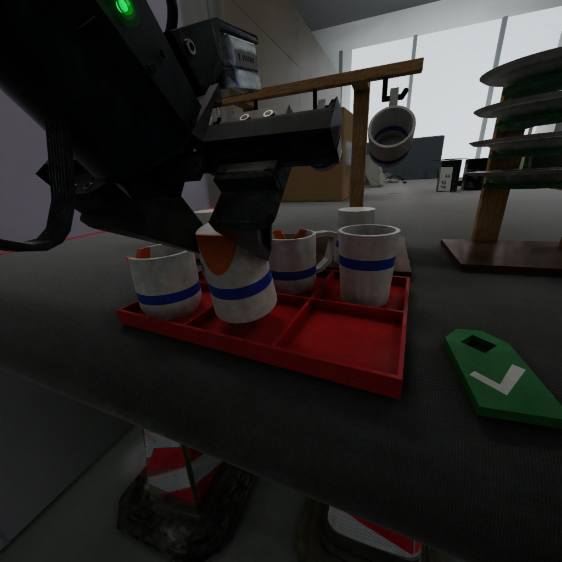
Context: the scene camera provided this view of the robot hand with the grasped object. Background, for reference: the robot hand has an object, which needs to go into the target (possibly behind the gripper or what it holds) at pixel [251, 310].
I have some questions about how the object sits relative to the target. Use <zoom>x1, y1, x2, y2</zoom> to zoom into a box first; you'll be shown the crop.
<zoom>120, 180, 350, 410</zoom>
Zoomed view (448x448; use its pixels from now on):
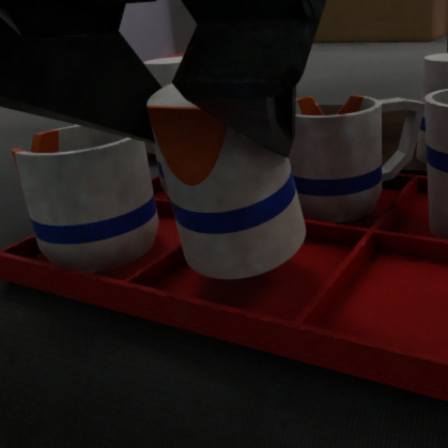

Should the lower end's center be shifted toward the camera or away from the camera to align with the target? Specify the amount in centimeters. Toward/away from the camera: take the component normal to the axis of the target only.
Away, 0.13 cm

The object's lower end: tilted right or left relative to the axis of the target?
Right

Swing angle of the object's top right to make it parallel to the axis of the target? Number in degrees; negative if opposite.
6

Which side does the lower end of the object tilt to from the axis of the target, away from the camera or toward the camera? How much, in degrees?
Away, 10°

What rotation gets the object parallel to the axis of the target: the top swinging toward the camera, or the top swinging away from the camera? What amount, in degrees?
Away, 10°
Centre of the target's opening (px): (255, 254)
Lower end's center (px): (245, 238)
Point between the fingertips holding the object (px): (234, 147)
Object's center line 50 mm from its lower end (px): (218, 131)
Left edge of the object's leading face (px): (184, 251)
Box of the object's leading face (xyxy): [184, 204, 306, 279]
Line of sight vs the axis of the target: 63°
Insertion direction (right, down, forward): [0.06, 0.93, 0.37]
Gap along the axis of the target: 0.91 cm
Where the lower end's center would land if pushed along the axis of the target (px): (247, 257)
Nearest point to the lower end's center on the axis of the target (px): (253, 236)
